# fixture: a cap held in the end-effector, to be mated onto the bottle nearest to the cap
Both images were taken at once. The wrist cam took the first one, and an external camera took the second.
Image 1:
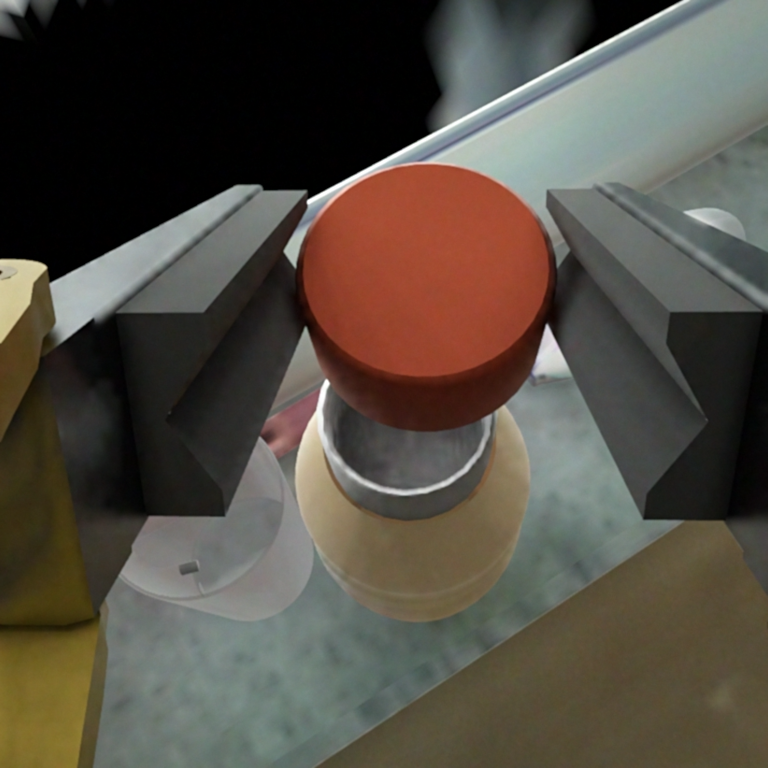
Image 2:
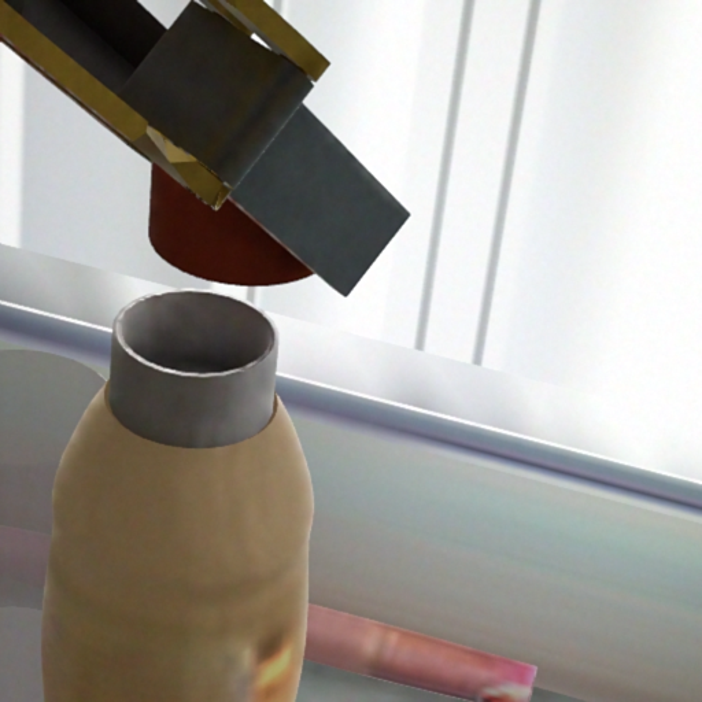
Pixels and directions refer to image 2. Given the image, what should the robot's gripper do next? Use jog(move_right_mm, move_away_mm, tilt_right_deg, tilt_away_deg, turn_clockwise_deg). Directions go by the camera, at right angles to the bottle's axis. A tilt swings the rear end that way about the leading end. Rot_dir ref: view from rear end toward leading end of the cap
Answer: jog(-8.3, -1.8, 1, 0, 0)
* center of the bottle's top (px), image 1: [406, 411]
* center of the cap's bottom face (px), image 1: [426, 323]
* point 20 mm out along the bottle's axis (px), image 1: [403, 371]
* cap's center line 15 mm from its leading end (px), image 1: [425, 280]
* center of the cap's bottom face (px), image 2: [243, 236]
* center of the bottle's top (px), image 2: [196, 331]
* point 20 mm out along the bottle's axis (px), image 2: [202, 251]
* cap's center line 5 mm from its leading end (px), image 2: [245, 216]
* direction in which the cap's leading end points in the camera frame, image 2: [-0.09, 0.84, 0.54]
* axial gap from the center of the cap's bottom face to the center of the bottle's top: 23 mm
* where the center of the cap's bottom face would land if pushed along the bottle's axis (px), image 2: [235, 330]
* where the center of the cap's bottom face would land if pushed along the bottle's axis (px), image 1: [426, 376]
